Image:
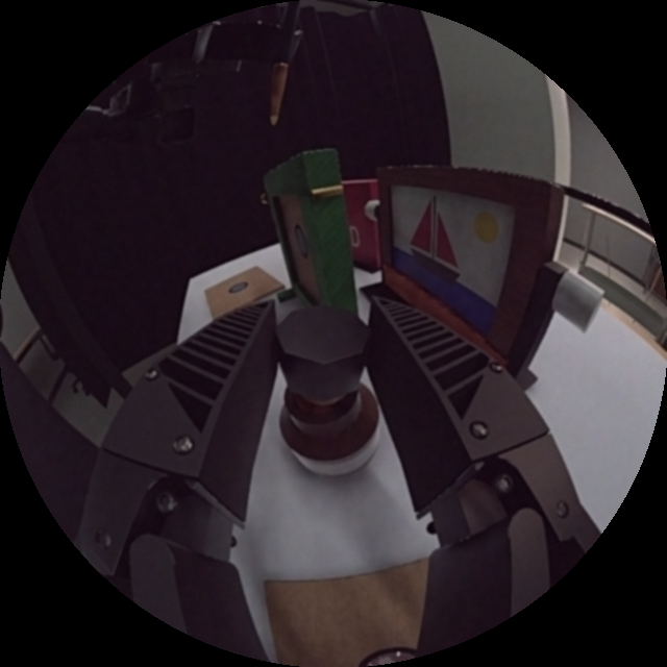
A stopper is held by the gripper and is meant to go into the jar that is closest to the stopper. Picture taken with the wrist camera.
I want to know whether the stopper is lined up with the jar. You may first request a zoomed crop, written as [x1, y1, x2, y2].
[260, 320, 430, 490]
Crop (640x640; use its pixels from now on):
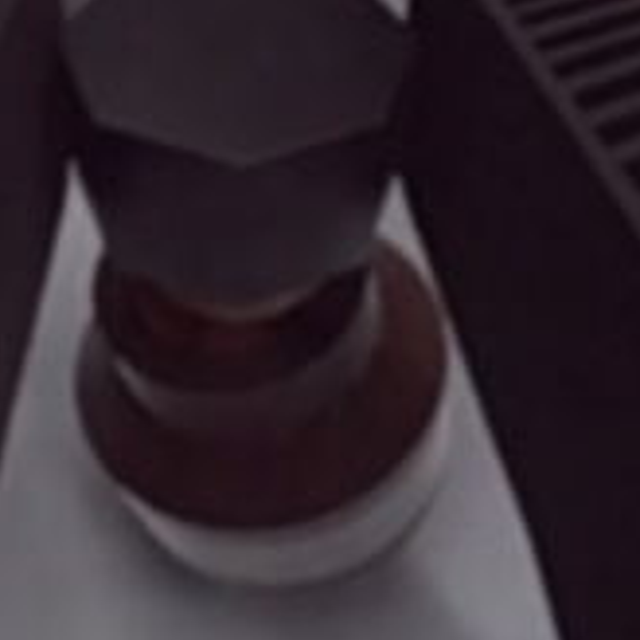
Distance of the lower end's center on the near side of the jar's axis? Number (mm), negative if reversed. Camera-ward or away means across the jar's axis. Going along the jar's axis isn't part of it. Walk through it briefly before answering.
Lower end at (236, 250), jar at (226, 267)
Gap along the axis ≈ 7.5 mm
Pushed straight in, it lands at (249, 289)
Its miss has a component of 28.1 px to the near side
Scale that way ≈ 6.76 px/mm
Offset = 28.1 / 6.76 = 4.2 mm
=> 4.2
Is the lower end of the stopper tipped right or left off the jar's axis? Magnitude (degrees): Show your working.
Lower end at (236, 250)
20 mm back along its center line: (236, 111)
If it were straight, that would be at (197, 118)
The difference has a component of 39.9 px right
At about 10.72 px/mm, that's 39.9 / 10.72 = 3.7 mm
Its top leans asin(3.7 / 20) = 11° that way, so its lower end points left
=> 11° left
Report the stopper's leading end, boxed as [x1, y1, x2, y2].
[144, 184, 328, 325]
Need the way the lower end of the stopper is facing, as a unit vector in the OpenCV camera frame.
[-0.03, 0.80, 0.60]
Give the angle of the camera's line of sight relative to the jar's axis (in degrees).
38
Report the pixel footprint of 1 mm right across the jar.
8.4
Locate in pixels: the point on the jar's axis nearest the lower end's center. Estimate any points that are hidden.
(213, 227)
